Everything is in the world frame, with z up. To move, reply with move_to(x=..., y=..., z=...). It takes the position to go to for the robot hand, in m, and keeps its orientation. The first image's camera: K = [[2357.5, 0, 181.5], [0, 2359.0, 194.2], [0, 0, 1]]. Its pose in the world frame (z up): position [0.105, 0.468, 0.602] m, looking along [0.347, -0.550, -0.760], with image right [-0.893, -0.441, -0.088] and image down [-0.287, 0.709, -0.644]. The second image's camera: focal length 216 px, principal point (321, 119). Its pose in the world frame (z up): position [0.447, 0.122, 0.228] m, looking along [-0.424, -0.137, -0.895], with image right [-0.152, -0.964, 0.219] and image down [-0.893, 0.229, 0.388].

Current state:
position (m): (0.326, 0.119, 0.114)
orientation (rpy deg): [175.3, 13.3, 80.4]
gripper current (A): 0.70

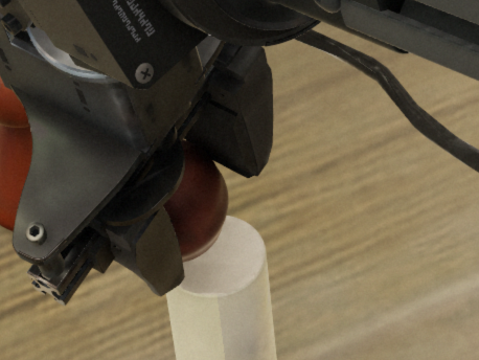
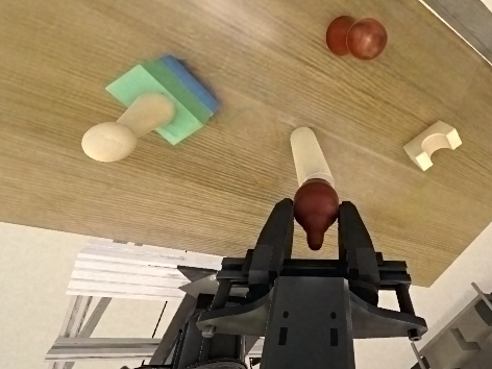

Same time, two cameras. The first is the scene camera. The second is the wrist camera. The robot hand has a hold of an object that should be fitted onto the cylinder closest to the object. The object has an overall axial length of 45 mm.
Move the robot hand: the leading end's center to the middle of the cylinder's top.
move_to(x=0.318, y=0.117, z=0.102)

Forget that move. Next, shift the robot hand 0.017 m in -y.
move_to(x=0.326, y=0.102, z=0.114)

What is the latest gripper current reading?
0.70 A
